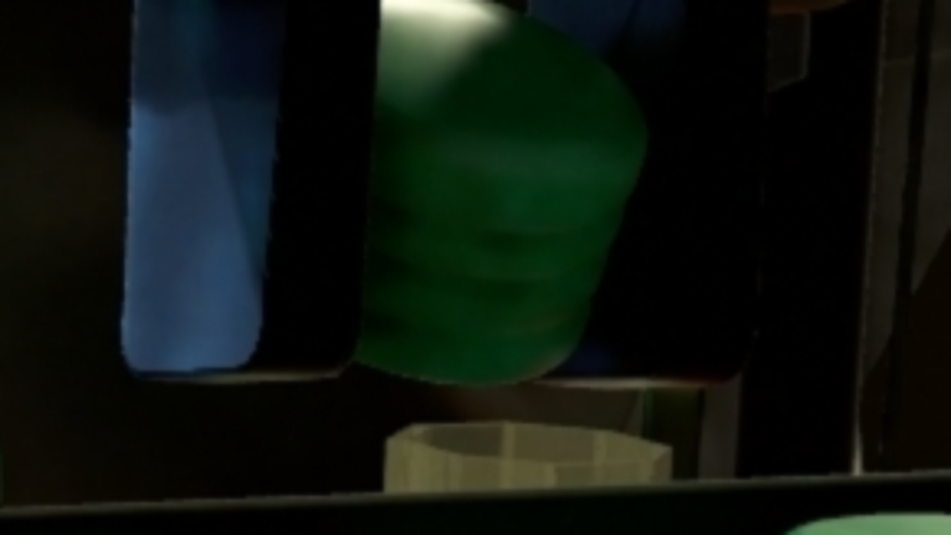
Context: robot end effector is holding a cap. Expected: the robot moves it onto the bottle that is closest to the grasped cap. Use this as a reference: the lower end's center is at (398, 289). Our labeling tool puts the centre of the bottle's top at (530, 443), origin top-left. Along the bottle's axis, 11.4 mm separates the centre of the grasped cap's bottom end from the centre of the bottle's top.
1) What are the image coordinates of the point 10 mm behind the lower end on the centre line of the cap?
(440, 164)
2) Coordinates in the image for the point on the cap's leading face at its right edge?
(577, 339)
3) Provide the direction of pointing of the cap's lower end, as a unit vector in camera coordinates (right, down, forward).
[-0.27, 0.82, 0.50]
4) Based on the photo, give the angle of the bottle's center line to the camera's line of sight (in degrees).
81.7
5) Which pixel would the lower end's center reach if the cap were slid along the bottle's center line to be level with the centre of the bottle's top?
(389, 454)
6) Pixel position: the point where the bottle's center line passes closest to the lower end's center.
(539, 282)
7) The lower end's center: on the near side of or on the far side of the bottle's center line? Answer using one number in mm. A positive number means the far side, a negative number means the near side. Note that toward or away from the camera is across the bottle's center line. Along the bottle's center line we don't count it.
-8.9
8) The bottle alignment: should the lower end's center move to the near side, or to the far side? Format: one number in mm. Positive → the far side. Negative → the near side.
8.9
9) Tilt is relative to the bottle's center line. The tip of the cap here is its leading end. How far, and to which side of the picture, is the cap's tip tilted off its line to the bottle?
14.3° to the left
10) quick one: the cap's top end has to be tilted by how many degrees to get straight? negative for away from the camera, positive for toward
-21.3°
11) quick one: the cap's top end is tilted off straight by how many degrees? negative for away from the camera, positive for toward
+21.3°
